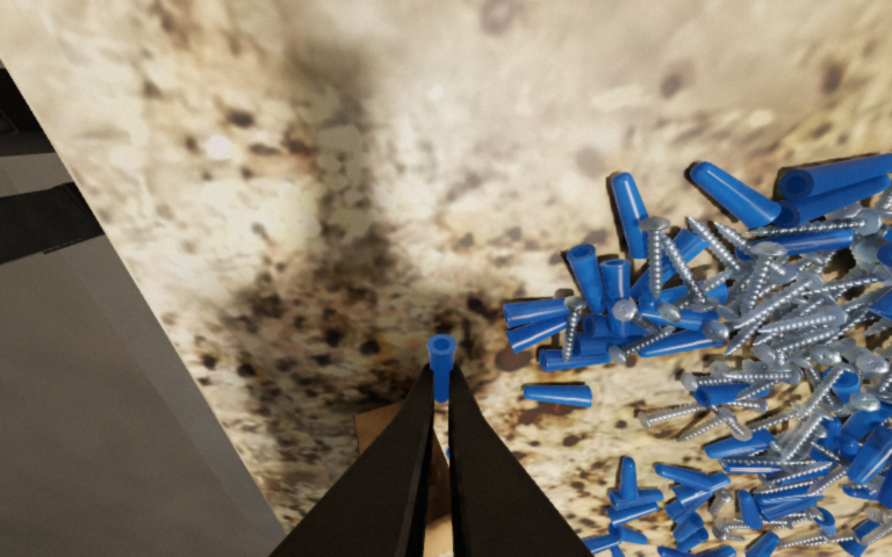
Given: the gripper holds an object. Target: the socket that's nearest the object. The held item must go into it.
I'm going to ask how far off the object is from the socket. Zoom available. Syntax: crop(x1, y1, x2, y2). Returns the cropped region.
crop(340, 320, 560, 540)
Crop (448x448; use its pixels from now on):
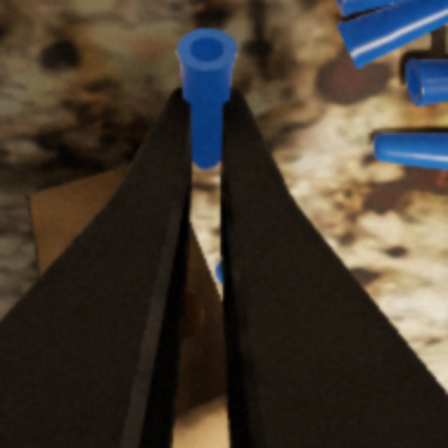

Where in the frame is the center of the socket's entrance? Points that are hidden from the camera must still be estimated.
(179, 314)

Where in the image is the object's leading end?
(206, 160)

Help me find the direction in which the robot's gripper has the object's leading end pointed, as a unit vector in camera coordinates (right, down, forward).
[-0.01, 0.84, 0.54]

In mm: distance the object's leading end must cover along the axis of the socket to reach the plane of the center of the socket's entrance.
22 mm

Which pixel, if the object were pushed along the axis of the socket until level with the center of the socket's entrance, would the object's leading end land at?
(203, 238)

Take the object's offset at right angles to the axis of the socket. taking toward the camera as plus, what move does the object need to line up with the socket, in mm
+15 mm

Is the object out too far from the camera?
Yes

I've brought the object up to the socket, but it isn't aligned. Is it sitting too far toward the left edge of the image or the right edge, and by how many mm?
The right edge, 4 mm

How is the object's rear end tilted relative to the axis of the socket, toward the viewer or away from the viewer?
toward

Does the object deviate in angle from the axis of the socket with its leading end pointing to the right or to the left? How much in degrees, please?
right, 1°

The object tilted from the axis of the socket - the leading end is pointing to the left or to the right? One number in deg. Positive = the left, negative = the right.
-1
